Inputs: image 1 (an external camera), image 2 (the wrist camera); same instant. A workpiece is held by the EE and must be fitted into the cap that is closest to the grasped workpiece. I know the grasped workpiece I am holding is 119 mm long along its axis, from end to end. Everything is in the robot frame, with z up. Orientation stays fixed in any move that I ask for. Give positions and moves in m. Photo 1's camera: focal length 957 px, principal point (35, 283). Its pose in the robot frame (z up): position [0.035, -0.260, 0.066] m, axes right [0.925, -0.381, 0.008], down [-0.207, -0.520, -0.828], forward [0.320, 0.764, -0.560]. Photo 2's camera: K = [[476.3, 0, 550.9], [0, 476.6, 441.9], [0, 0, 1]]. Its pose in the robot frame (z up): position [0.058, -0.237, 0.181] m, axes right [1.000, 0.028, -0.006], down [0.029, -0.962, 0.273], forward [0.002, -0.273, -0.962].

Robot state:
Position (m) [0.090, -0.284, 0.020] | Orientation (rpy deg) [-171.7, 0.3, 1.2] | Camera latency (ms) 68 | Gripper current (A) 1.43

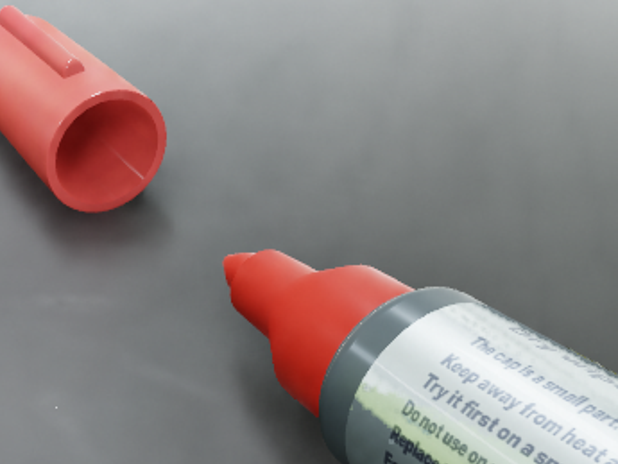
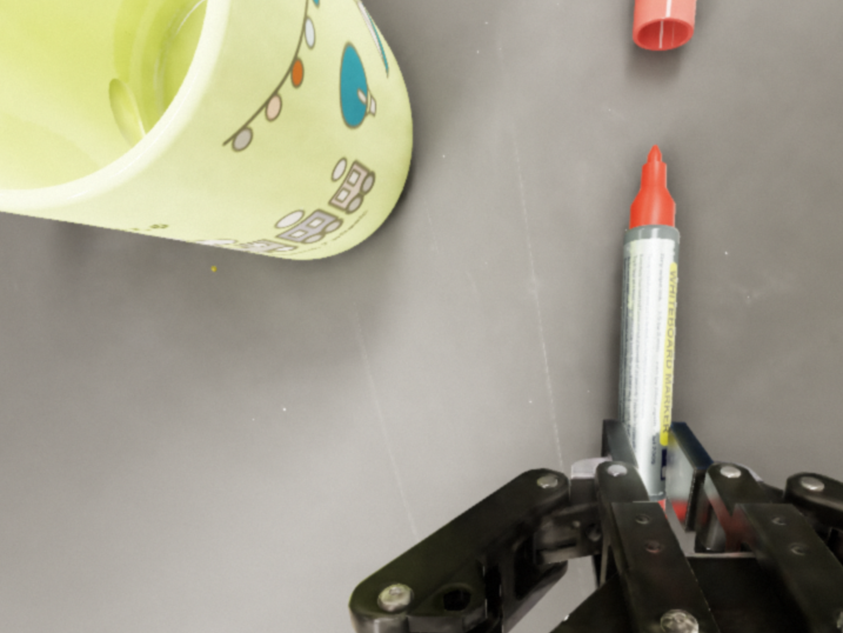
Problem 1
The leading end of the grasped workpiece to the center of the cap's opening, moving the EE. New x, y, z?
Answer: [0.090, -0.255, 0.019]

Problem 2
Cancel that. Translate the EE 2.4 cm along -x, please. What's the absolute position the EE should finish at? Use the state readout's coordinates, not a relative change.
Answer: [0.066, -0.284, 0.020]
